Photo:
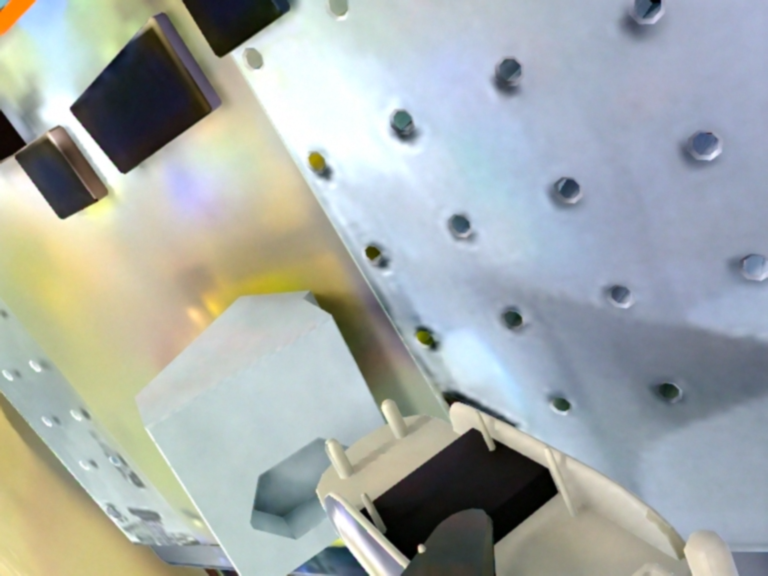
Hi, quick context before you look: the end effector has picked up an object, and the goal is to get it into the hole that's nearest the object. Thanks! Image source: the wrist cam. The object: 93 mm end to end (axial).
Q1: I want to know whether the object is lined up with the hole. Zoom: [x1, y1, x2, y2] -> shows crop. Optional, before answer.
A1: [120, 116, 580, 576]
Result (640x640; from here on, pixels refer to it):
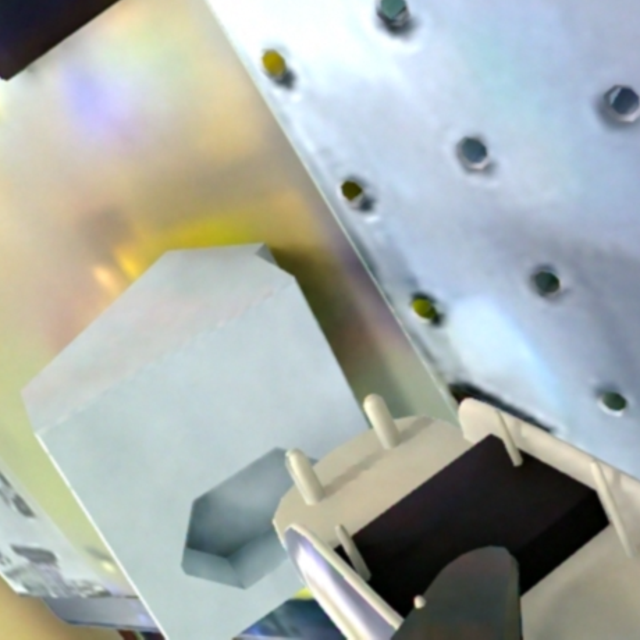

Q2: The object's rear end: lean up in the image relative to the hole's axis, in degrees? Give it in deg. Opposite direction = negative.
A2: 1

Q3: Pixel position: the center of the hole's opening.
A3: (261, 518)

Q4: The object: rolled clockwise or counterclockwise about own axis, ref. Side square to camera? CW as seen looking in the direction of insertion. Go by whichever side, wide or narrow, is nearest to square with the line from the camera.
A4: Clockwise

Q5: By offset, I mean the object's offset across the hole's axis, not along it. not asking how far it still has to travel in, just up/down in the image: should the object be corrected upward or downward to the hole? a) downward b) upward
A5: a

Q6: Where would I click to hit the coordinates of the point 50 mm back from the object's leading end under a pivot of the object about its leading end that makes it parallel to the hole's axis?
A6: (509, 622)

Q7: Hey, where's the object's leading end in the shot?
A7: (333, 456)

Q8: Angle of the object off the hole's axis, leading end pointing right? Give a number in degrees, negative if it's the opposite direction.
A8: -3

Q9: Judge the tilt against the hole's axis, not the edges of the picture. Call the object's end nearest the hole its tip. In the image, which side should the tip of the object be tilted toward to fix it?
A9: Right

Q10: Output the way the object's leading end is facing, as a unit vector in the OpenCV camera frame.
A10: [-0.44, -0.13, 0.89]

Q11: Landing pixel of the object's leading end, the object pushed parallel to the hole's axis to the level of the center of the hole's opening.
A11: (294, 420)

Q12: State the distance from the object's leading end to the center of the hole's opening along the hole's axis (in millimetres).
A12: 17 mm

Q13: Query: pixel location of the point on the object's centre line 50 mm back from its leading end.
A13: (529, 608)

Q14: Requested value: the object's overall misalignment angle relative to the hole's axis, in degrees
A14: 3°

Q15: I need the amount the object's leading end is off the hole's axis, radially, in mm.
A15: 17 mm
